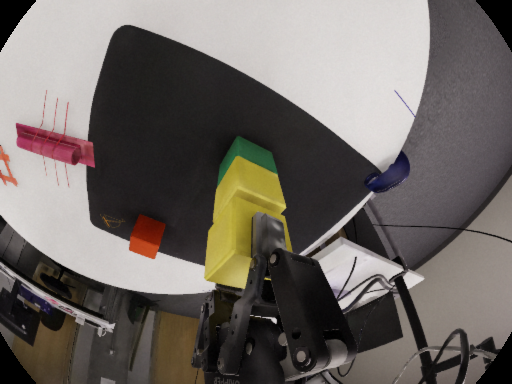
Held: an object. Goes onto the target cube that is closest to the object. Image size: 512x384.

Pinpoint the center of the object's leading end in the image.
(245, 223)
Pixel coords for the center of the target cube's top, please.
(248, 216)
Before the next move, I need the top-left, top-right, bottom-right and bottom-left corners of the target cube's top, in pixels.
(237, 187), (287, 208), (257, 238), (212, 224)
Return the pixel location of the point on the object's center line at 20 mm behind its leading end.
(246, 242)
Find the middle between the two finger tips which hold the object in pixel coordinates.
(247, 234)
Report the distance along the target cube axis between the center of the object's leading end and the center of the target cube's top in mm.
5.6 mm
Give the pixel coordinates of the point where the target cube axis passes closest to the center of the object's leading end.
(248, 221)
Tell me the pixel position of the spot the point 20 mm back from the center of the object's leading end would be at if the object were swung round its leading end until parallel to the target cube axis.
(246, 242)
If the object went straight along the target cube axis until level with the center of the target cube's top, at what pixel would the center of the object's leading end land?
(245, 218)
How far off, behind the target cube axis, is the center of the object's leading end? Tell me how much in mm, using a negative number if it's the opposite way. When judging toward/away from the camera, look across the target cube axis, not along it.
2.3
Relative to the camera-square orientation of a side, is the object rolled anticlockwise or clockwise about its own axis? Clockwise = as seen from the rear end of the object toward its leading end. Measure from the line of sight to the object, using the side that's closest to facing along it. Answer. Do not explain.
clockwise
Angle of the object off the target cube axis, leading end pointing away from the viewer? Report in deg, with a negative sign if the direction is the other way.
0
